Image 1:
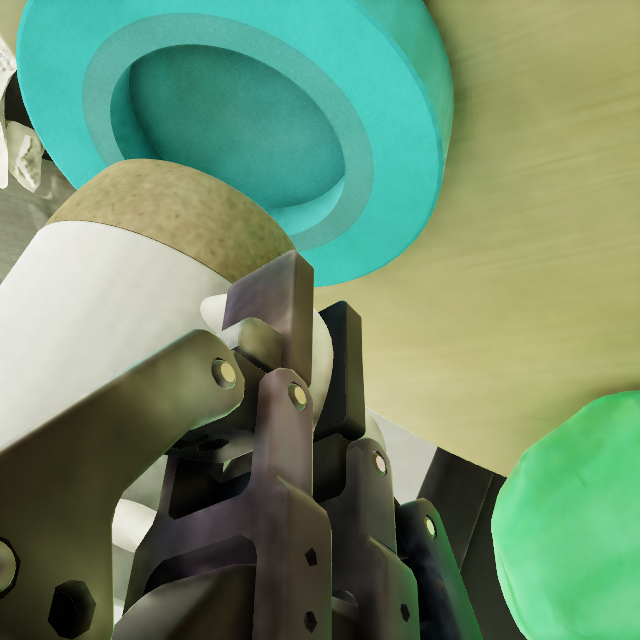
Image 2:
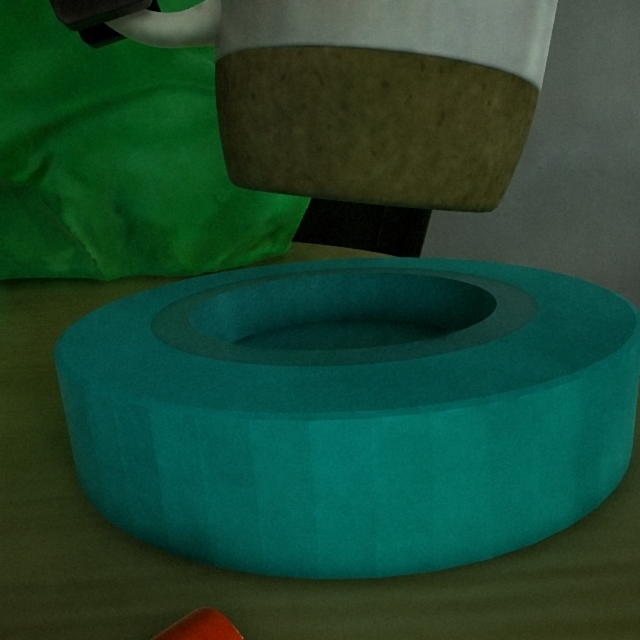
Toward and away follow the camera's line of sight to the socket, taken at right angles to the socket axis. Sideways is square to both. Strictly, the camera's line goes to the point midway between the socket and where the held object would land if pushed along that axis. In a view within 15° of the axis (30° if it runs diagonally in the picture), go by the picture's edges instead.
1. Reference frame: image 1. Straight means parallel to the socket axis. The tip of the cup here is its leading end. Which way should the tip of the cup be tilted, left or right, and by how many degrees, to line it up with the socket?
Left, 4 degrees
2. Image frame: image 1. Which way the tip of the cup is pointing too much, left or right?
It points too much to the right.
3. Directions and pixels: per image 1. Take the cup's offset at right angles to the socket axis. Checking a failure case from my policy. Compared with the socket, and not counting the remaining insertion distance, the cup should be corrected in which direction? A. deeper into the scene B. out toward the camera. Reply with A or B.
B
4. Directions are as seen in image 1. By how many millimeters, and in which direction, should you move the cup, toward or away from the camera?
12 mm toward the camera
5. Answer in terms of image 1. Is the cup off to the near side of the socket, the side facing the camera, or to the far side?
far
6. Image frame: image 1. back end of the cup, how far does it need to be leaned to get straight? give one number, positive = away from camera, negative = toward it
-8°
